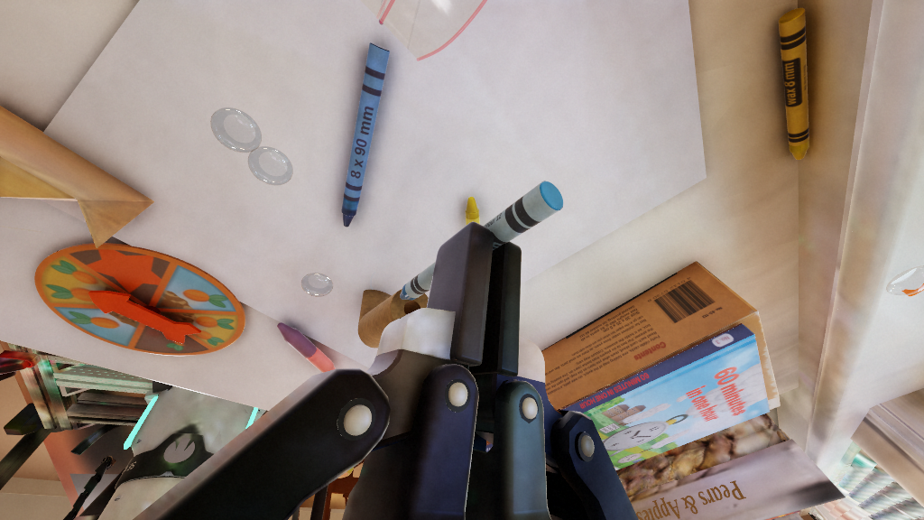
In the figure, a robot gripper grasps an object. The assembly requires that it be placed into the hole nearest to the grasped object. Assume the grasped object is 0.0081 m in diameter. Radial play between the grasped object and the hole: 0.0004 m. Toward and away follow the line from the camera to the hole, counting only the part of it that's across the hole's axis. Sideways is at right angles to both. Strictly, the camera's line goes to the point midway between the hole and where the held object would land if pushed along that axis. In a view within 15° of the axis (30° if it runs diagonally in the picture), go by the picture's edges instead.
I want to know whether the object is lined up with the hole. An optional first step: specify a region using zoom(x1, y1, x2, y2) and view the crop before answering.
zoom(360, 240, 460, 340)
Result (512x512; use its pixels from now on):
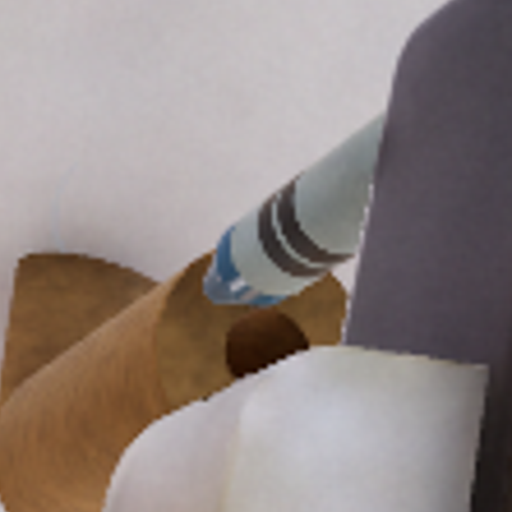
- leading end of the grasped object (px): (216, 289)
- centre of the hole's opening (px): (268, 354)
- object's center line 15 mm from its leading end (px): (286, 242)
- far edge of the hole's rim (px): (303, 332)
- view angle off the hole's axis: 29°
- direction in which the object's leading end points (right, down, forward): [-0.55, 0.36, 0.76]
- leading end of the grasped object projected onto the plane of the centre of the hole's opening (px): (204, 297)
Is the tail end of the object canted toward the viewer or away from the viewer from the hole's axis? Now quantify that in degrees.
0°
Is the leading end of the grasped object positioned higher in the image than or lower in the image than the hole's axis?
higher
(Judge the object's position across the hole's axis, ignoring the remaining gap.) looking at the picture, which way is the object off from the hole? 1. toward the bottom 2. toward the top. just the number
2
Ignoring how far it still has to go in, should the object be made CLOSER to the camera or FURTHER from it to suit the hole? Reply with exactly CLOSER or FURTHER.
FURTHER
